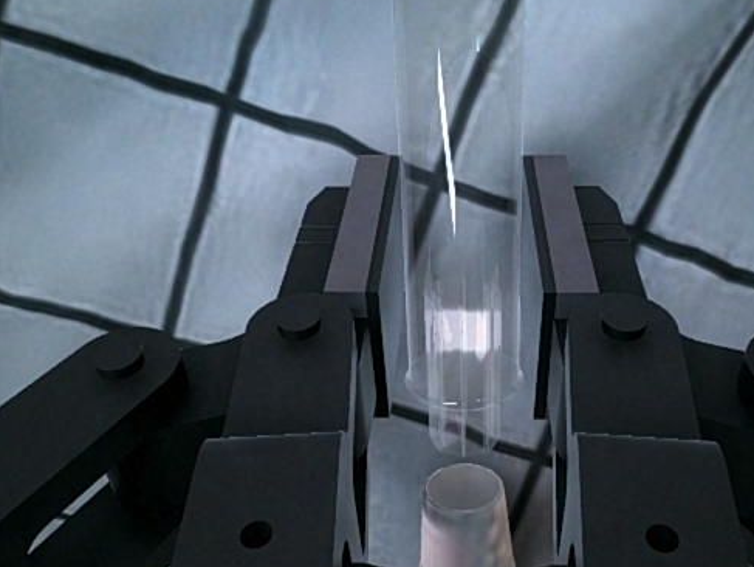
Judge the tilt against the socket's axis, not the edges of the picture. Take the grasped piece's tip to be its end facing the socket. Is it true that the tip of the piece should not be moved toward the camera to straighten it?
No
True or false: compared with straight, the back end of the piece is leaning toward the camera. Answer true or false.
true
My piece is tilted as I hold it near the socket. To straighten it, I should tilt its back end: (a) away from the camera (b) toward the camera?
a
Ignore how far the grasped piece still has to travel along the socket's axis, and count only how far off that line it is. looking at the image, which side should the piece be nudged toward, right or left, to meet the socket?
left
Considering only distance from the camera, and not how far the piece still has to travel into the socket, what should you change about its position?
Move it closer to the camera
